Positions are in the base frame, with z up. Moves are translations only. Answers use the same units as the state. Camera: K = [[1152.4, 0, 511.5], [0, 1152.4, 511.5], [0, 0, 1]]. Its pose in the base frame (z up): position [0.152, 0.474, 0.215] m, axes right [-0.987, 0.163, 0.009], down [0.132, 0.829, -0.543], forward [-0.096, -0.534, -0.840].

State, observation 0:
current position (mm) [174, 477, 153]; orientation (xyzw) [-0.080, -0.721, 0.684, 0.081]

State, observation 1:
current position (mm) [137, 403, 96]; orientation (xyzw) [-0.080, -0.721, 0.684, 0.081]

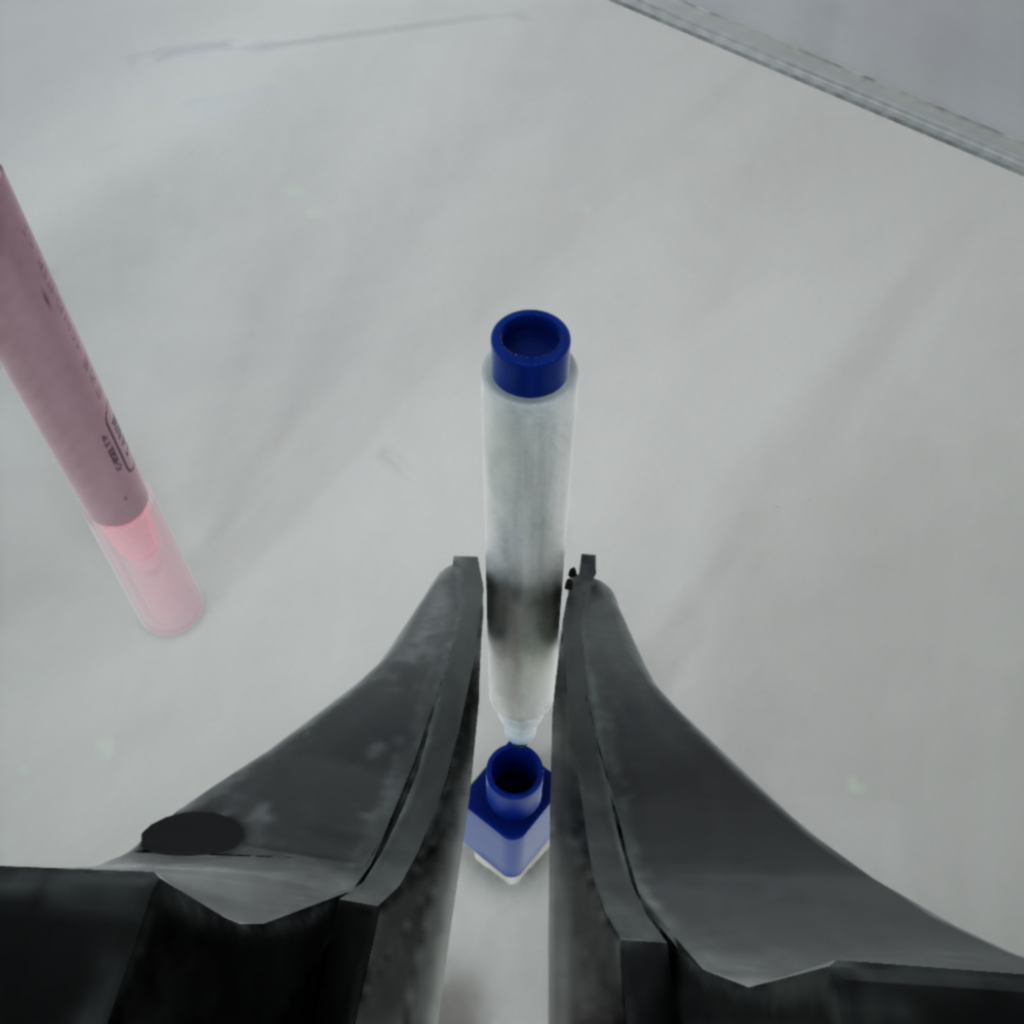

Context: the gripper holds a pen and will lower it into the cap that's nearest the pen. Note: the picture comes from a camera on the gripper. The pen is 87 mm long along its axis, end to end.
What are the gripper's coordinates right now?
[137, 403, 96]

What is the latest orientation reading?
[-0.080, -0.721, 0.684, 0.081]
